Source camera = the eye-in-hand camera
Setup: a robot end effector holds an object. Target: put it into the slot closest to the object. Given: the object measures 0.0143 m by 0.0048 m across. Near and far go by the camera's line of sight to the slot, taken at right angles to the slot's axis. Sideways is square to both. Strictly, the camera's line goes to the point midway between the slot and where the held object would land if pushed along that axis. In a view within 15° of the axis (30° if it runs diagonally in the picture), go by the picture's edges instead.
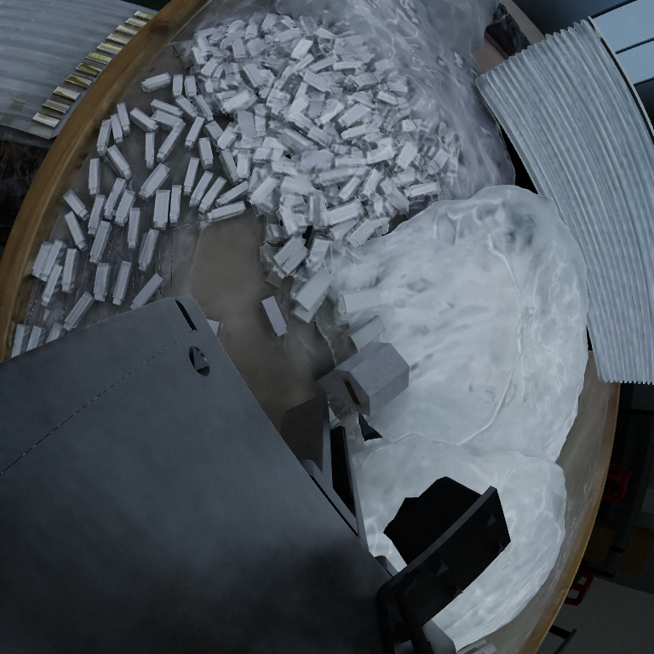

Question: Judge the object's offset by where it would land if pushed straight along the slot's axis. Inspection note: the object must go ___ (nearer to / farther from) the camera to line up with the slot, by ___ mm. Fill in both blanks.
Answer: Farther from, 7.6 mm

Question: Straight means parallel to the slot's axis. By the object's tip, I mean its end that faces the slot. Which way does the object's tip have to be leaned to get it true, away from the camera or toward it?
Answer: Away

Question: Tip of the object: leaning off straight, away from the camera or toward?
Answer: Toward
